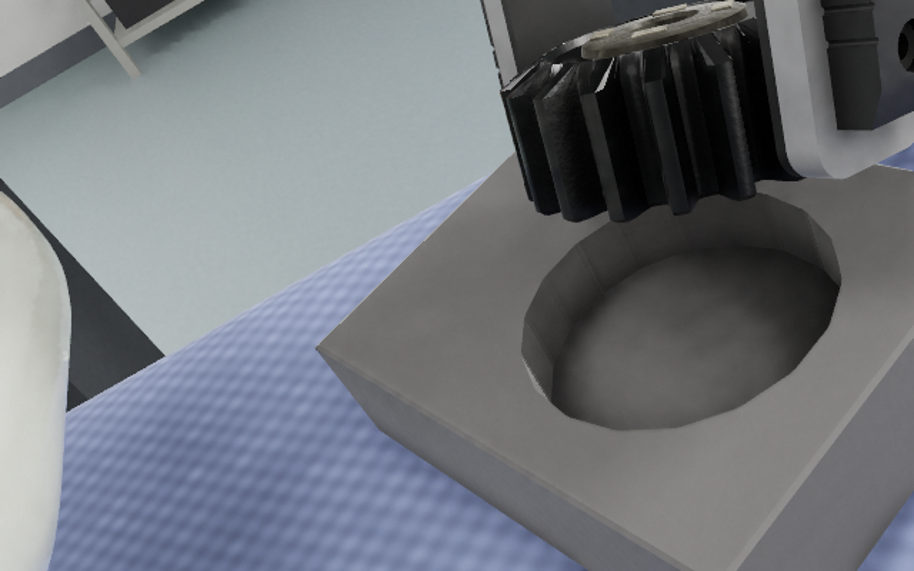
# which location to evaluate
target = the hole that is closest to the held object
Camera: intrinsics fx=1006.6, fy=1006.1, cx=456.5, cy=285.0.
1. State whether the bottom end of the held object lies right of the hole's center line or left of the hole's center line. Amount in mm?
right, 11.0 mm

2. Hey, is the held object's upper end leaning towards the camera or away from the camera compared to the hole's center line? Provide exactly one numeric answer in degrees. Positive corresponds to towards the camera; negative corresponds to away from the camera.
-20

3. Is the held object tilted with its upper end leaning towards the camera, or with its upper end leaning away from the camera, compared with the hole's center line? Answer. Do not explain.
away

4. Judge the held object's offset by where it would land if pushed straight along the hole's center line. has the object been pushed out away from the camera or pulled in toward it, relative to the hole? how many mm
pushed out away from the camera, 8.4 mm

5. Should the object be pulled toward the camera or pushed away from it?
pulled

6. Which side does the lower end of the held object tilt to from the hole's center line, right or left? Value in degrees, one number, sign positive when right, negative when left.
-9

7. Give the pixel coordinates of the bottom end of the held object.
(690, 163)

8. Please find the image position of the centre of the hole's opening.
(670, 299)

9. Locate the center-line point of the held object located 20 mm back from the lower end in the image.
(664, 38)

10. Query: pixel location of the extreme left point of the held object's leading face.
(529, 203)

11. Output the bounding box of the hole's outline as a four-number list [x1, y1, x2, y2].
[521, 190, 841, 429]

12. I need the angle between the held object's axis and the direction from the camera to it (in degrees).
75 degrees

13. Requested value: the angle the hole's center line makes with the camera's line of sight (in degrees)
48 degrees

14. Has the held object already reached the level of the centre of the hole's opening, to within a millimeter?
no

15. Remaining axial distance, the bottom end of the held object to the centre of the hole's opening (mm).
17.7 mm

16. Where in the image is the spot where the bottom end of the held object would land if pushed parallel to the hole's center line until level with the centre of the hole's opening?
(721, 243)
